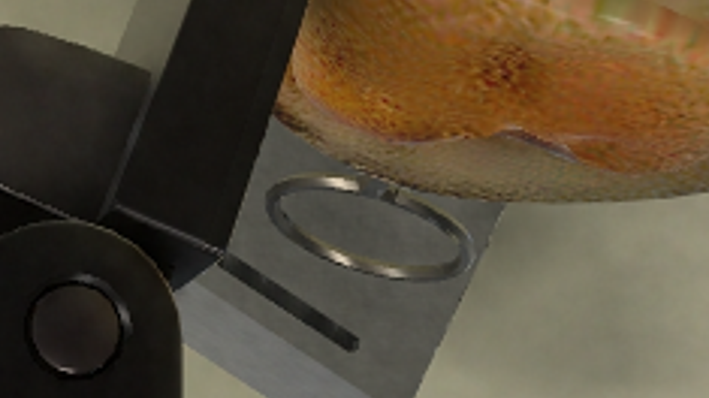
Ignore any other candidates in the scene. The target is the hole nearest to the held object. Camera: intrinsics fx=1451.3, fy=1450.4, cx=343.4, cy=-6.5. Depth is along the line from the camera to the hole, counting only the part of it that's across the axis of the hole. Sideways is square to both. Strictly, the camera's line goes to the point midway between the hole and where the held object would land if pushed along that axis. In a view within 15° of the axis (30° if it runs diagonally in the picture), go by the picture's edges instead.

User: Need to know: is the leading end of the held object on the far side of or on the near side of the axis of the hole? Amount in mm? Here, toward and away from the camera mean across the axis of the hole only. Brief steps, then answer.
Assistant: Leading end at x=330, y=256, hole at x=276, y=294
Gap along the axis ≈ 13.1 mm
Pushed straight in, it lands at x=295, y=277
Its miss has a component of 24.4 px to the far side
Scale that way ≈ 7.01 px/mm
Offset = 24.4 / 7.01 = 3.5 mm
So: far side, 3.5 mm

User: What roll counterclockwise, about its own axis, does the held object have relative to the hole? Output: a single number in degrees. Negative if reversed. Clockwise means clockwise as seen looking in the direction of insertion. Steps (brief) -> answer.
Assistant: Across its leading end, its midline runs from x=288, y=238 to x=371, y=273
Matched to the hole, that would run from x=292, y=231 to x=367, y=281
So it's rolled about 11° counterclockwise
So: 11

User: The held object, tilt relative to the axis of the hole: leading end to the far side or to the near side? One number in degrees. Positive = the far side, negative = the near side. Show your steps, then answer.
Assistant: Leading end at x=330, y=256
50 mm back along its center line: x=513, y=130
If it were straight, that would be at x=512, y=142
The difference has a component of 6.6 px to the far side
At about 8.68 px/mm, that's 6.6 / 8.68 = 0.8 mm
Its back end leans asin(0.8 / 50) = 1° that way, so its leading end points to the near side
So: -1

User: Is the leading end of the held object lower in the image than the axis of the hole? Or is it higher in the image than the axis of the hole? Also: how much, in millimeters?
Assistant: higher, 0.6 mm

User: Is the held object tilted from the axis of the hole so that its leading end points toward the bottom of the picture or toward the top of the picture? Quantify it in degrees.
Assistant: down, 1°

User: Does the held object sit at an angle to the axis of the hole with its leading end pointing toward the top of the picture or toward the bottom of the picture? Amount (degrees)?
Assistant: down, 1°
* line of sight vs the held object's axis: 25°
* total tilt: 1°
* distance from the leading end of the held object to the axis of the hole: 3.5 mm
